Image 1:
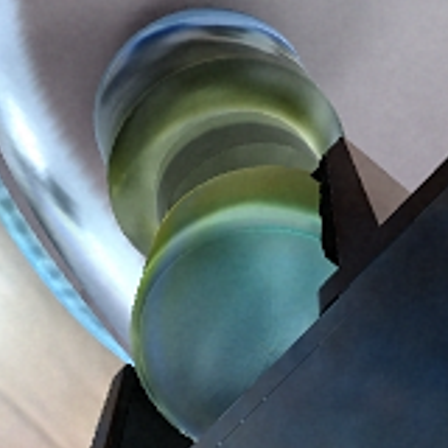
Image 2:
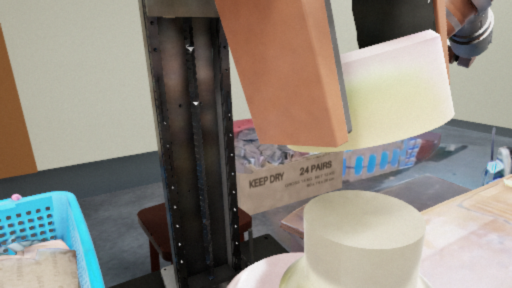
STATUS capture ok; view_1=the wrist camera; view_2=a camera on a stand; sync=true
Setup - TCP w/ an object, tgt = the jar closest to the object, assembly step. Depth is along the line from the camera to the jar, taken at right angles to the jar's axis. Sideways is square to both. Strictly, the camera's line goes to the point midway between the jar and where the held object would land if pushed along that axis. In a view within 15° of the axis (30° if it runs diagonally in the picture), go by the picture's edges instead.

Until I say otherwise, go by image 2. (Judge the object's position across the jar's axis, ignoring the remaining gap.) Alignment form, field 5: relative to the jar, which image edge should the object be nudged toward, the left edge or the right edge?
Right edge
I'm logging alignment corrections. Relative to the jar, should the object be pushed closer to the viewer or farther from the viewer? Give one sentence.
It should be pushed closer to the viewer.
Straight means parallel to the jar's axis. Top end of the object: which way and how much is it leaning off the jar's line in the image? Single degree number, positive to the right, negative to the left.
-15°
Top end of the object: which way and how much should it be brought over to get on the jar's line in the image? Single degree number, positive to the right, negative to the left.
15°
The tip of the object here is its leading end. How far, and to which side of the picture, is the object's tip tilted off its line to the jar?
15° to the right
